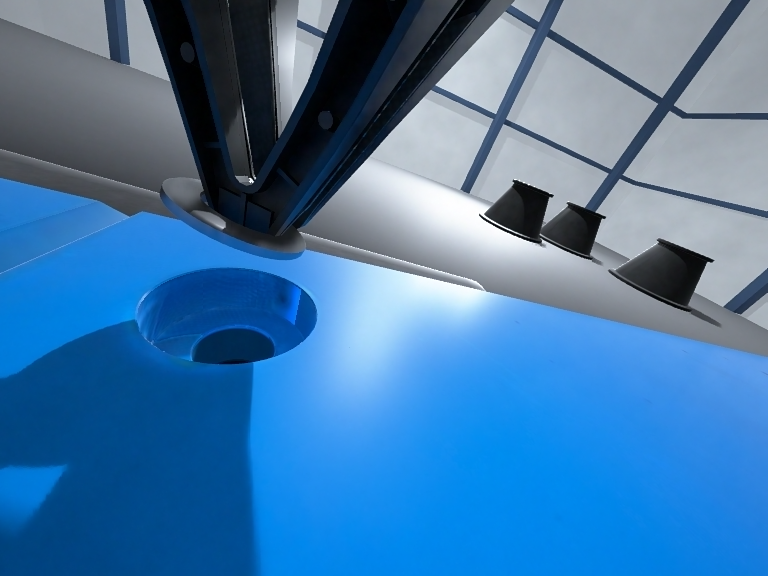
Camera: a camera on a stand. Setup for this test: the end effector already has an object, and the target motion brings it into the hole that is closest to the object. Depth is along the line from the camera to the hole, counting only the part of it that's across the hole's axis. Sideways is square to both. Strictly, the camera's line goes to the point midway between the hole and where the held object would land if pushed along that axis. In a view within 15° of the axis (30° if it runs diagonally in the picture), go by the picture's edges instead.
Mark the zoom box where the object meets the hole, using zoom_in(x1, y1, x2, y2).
zoom_in(0, 130, 340, 470)
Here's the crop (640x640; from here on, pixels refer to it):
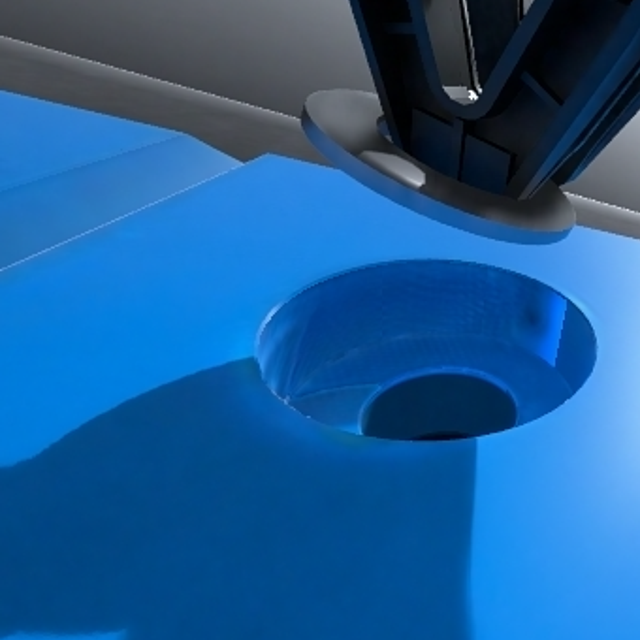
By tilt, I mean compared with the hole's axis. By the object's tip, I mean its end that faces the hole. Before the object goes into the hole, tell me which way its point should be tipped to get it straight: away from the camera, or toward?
Away
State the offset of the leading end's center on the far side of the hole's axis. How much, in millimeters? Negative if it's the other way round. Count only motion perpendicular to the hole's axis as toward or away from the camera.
1.9
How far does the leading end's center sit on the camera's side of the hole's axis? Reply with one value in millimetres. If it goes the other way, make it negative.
-1.9
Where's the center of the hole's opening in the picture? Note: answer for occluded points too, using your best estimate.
(450, 331)
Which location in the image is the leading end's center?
(453, 176)
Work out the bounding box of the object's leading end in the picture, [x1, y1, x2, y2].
[299, 106, 569, 246]
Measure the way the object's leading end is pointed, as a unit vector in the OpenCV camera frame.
[-0.53, 0.80, 0.28]
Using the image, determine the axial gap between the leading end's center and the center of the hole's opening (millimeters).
21.8 mm
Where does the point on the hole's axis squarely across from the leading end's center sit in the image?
(460, 183)
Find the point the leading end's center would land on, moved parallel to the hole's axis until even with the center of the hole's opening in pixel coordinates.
(443, 323)
